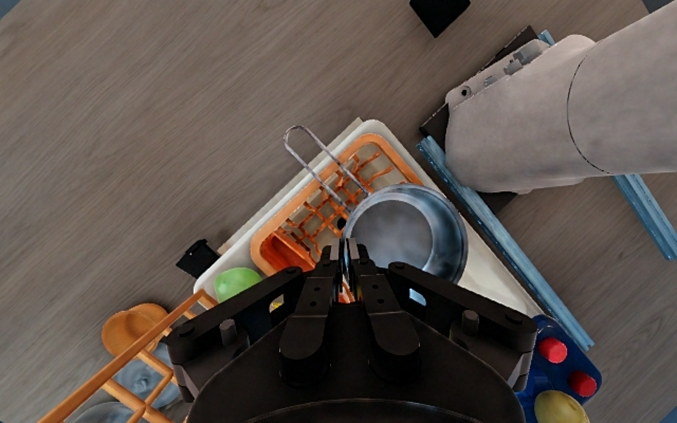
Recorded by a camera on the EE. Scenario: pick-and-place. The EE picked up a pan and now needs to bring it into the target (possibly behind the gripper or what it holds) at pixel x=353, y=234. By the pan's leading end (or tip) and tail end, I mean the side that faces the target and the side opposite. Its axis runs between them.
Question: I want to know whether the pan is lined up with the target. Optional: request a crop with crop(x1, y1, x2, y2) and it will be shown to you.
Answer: crop(180, 33, 570, 423)
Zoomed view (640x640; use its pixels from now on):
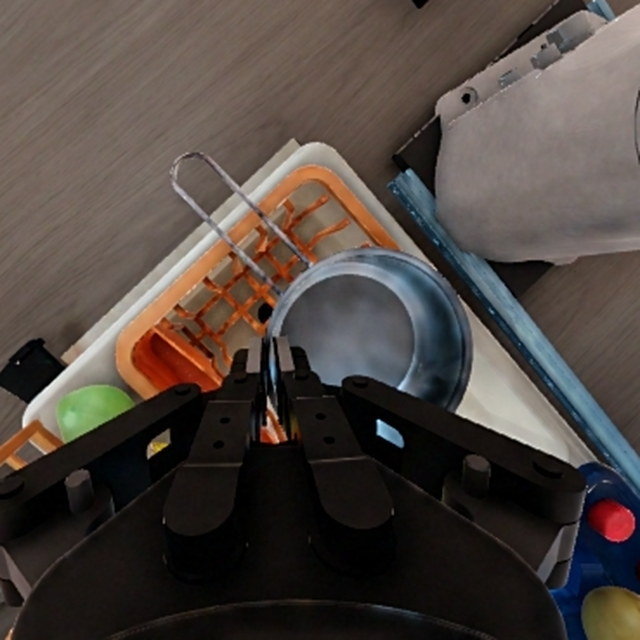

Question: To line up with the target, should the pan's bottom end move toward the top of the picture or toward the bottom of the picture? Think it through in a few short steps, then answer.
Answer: Leading end at (347, 344), target at (284, 330)
Gap along the axis ≈ 9.3 mm
Pushed straight in, it lands at (342, 340)
Its miss has a component of 11.0 px toward the bottom of the picture
Scale that way ≈ 1.77 px/mm
Offset = 11.0 / 1.77 = 6.2 mm
=> Up

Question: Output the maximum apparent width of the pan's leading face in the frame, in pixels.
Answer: 161 px

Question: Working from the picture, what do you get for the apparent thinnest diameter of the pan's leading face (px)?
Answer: 153 px

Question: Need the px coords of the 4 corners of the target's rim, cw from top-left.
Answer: (120, 356), (315, 168), (436, 306), (254, 481)

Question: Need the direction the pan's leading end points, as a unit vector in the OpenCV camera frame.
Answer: [-0.10, -0.05, 0.99]

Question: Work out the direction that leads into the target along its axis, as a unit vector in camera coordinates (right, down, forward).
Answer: [-0.09, -0.09, 0.99]

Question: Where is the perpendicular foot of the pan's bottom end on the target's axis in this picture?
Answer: (286, 334)

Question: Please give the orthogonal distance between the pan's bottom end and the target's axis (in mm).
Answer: 33.5 mm
